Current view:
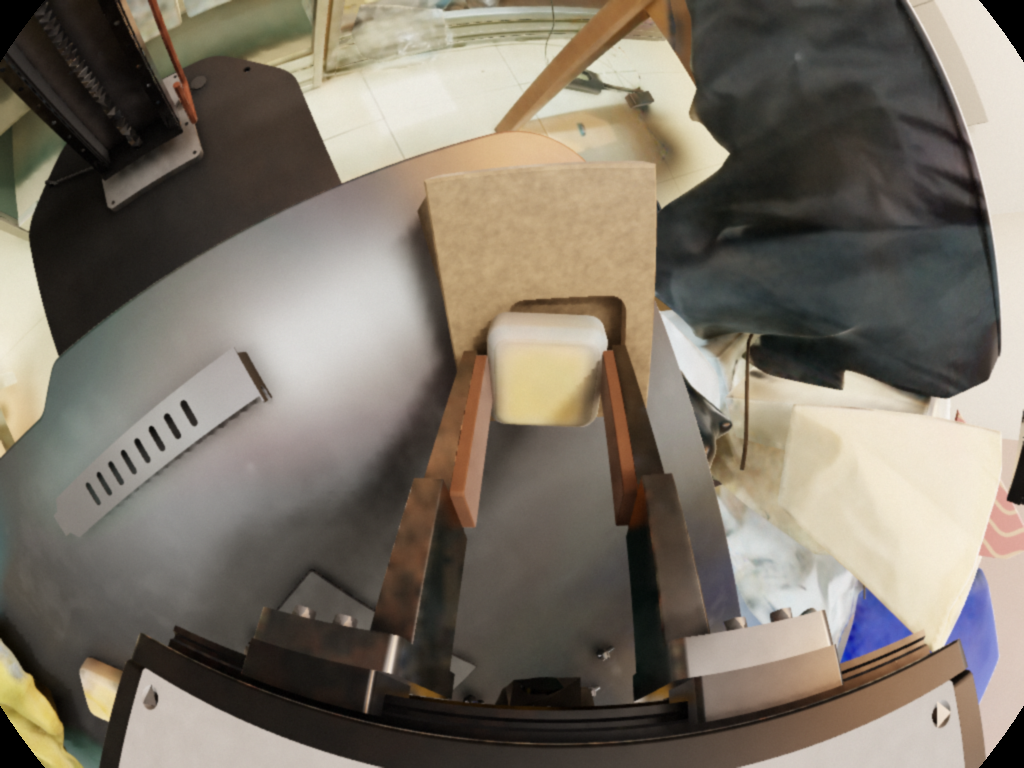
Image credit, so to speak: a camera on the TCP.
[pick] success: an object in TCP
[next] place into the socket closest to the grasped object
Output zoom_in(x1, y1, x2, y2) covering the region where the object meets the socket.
zoom_in(410, 180, 710, 480)
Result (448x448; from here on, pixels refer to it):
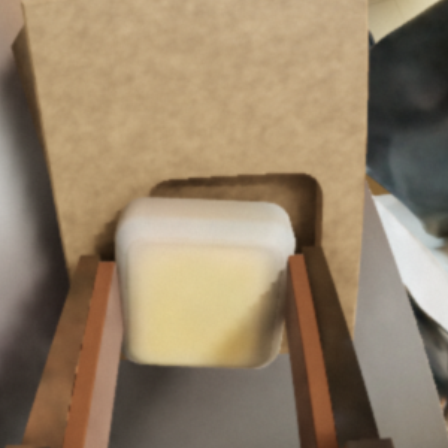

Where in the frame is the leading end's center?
[202, 272]

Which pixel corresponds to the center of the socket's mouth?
[237, 255]

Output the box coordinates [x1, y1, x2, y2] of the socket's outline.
[143, 171, 323, 329]

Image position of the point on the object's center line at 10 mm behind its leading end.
[201, 298]

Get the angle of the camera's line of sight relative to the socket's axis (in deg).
28.3

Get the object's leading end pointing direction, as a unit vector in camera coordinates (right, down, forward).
[0.08, -0.54, 0.84]

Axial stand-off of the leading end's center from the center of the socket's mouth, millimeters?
1.3 mm

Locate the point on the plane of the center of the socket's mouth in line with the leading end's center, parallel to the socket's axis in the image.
[202, 269]

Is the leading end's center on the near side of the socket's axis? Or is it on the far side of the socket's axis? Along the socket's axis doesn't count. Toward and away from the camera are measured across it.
far side

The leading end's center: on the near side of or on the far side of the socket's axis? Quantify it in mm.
3.0 mm to the far side

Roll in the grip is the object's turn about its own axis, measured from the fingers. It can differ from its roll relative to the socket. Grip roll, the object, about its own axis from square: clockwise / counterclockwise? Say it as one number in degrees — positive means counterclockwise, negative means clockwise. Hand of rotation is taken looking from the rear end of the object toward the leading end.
-5.6

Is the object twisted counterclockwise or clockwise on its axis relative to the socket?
clockwise

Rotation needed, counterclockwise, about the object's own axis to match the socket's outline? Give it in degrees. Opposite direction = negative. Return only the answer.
+6.3

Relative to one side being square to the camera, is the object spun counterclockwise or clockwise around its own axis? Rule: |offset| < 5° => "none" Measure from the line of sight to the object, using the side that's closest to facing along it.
none

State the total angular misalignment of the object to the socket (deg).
0.3
